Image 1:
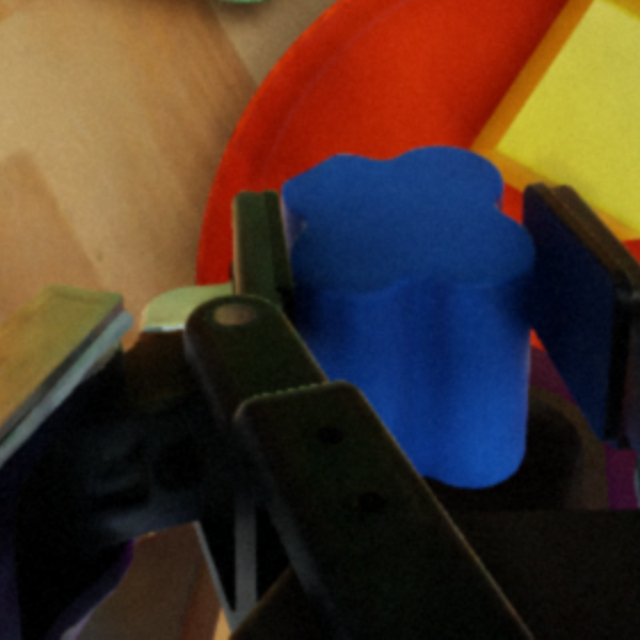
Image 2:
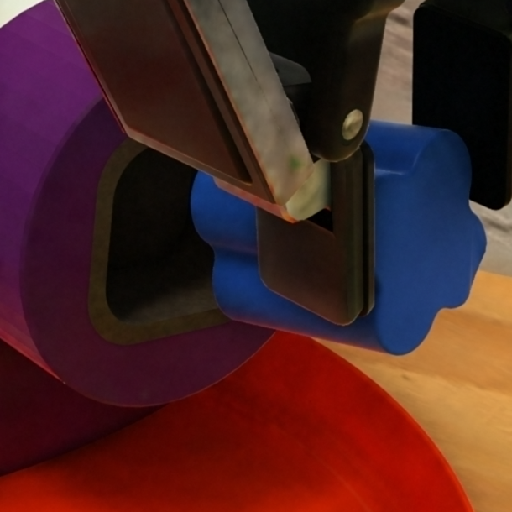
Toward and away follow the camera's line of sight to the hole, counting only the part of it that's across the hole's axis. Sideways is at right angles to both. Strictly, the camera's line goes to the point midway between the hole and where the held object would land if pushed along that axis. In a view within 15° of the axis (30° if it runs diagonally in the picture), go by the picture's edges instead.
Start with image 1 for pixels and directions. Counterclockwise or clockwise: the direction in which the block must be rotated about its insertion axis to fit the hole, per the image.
clockwise

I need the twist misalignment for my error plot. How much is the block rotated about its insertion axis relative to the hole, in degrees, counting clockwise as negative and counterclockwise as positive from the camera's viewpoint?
18.5°

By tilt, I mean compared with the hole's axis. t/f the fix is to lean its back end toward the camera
false

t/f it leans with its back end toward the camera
true

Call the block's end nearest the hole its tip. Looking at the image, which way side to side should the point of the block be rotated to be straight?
Left

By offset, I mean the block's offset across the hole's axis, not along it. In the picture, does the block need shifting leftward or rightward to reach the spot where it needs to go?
It needs shifting rightward.

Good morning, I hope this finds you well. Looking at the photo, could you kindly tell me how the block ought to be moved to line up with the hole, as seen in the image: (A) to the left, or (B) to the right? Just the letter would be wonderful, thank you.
B

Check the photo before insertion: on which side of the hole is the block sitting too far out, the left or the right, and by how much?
The left, 12.4 mm
